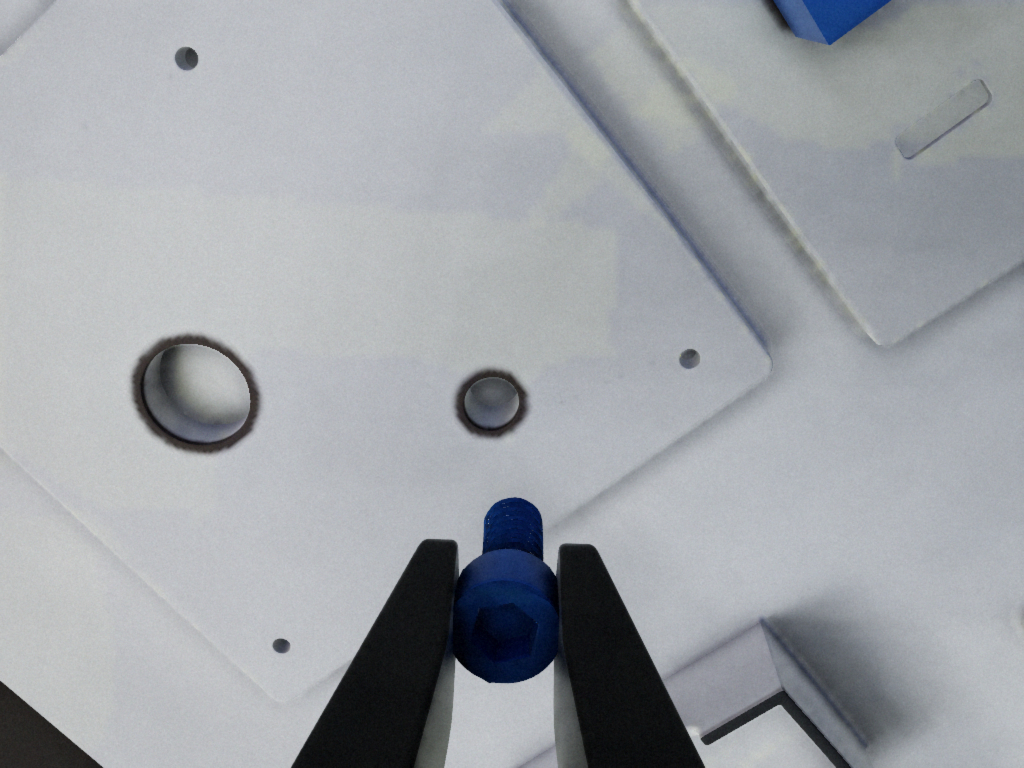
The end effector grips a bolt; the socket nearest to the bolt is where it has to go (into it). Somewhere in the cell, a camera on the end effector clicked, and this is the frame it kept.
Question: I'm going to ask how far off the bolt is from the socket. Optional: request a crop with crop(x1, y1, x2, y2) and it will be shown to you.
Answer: crop(320, 260, 760, 700)
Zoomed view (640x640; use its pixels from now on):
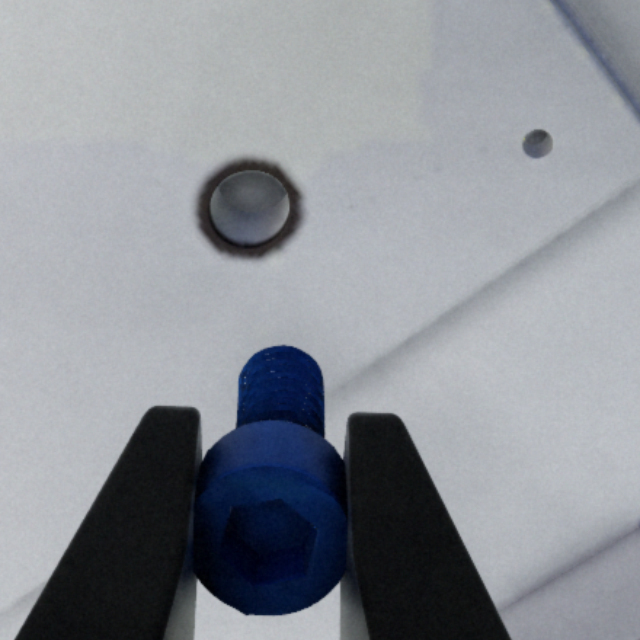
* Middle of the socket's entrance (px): (249, 210)
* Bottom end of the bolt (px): (281, 382)
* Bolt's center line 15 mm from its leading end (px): (276, 459)
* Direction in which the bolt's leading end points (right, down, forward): [0.03, -0.29, 0.96]
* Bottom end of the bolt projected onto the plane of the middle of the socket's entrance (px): (292, 233)
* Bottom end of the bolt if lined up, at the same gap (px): (228, 354)
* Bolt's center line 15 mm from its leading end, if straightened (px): (274, 474)

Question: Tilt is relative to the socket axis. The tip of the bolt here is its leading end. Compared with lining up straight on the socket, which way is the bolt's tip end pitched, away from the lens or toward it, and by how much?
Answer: Away from the lens, 5°

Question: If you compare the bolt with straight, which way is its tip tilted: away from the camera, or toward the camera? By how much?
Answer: Away from the camera, 5 degrees

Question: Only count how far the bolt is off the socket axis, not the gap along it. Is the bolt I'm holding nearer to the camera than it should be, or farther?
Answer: It's farther than it should be.

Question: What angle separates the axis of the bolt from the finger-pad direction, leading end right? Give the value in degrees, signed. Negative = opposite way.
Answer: 1

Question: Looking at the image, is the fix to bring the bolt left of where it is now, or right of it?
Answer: The fix is to bring it left.

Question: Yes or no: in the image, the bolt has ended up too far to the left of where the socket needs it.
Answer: No
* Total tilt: 5 degrees
